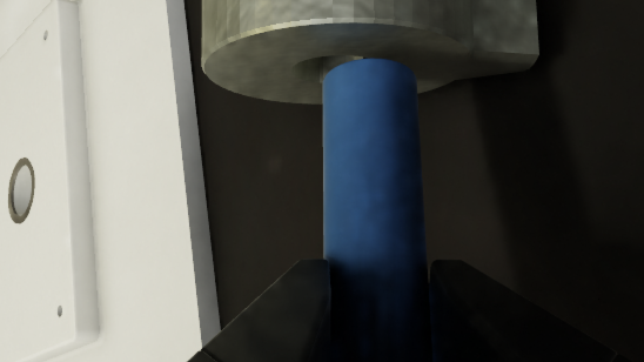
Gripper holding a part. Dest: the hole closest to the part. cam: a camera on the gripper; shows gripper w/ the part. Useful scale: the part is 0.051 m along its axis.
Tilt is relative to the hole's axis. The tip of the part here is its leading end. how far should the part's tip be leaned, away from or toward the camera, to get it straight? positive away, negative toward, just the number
-13°

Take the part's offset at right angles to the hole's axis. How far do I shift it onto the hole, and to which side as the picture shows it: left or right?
5.2 mm to the left

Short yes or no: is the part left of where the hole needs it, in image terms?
No

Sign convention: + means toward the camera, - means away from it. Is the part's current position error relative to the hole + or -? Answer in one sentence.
The error is +.

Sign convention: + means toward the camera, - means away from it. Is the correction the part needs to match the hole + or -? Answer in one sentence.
The correction is -.
